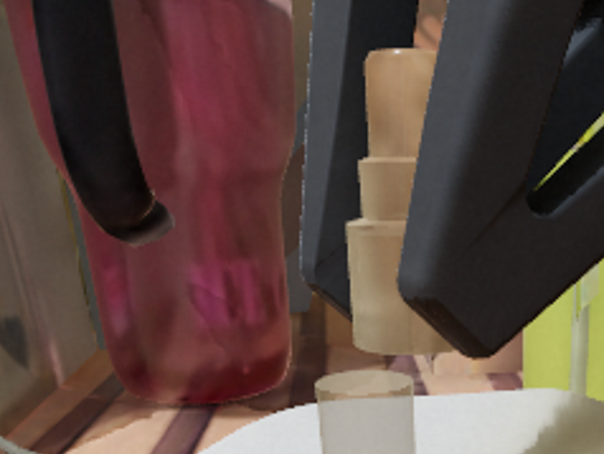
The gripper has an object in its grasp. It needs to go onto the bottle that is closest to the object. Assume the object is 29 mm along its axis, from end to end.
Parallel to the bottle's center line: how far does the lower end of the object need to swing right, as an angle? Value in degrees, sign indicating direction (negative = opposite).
0
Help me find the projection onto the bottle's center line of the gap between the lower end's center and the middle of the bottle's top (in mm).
2.3
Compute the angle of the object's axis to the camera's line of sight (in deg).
79
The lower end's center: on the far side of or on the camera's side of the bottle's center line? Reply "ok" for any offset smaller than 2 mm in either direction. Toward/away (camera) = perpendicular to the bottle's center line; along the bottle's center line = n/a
far side
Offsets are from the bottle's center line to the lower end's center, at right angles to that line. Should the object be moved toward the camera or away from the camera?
toward the camera
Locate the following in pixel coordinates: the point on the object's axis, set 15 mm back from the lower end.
(409, 202)
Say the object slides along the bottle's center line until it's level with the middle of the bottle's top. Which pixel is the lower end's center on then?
(415, 362)
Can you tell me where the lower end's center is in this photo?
(414, 342)
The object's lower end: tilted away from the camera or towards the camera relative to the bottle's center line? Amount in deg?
1° towards
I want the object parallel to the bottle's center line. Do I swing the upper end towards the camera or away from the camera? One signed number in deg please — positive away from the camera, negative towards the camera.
-1
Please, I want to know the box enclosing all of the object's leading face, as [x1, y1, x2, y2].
[355, 331, 474, 355]
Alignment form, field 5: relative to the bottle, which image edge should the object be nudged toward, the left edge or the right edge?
Left edge
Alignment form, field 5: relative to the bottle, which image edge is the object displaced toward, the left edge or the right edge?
Right edge
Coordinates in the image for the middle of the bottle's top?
(364, 381)
